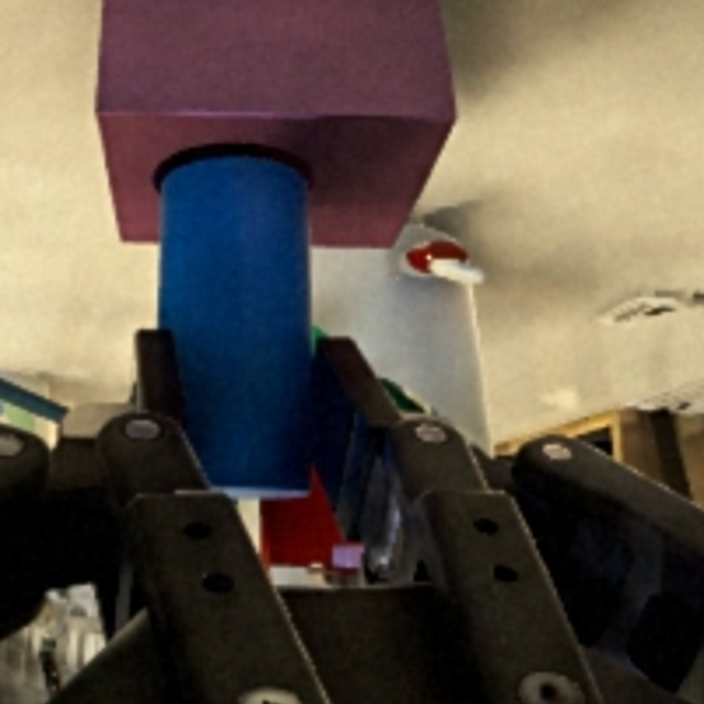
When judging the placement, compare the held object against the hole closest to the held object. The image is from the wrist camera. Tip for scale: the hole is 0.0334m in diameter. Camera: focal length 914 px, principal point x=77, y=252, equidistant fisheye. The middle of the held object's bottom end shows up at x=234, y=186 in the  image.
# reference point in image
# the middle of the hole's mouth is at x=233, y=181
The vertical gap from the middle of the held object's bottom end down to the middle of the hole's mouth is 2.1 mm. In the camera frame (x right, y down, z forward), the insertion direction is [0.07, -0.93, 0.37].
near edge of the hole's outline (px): x=233, y=142
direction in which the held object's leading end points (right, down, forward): [0.06, -0.94, 0.32]
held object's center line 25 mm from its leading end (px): x=234, y=306

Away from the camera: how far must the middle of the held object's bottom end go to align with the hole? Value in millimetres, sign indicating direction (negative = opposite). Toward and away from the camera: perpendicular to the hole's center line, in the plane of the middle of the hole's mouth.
2

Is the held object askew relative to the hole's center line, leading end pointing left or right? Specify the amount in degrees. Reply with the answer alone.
0°
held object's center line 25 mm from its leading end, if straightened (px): x=234, y=304

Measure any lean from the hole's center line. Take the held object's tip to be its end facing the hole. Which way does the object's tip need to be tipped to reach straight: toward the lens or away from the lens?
Away from the lens, by 3°.

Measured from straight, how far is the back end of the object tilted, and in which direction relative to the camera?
3°, away from the camera
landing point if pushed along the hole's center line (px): x=234, y=176
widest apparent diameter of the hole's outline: 163 px
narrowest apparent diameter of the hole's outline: 73 px
